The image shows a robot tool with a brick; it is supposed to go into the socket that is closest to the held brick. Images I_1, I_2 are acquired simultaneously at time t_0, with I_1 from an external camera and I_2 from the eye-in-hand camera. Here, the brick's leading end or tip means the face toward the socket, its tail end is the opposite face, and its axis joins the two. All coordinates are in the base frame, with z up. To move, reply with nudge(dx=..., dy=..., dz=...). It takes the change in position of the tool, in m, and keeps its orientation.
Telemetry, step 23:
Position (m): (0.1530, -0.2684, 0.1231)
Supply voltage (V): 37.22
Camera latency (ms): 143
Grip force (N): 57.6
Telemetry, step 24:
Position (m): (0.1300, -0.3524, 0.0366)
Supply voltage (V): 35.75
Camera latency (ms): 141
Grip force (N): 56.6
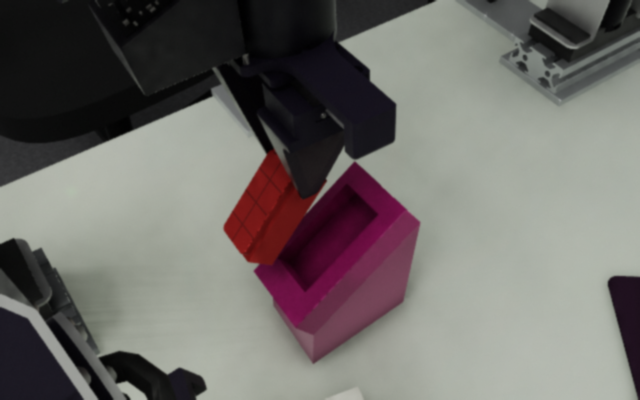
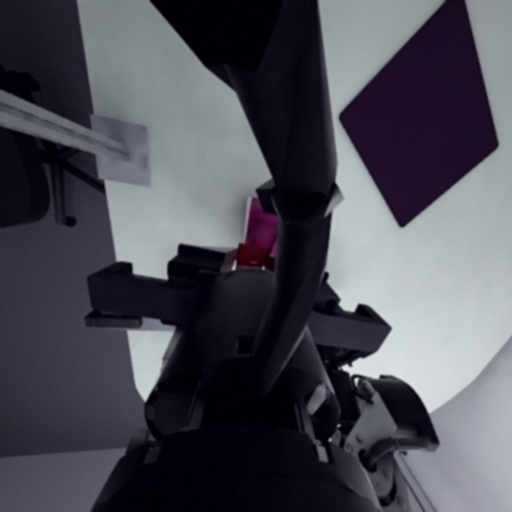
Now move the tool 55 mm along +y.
nudge(dx=0.0000, dy=0.0550, dz=0.0000)
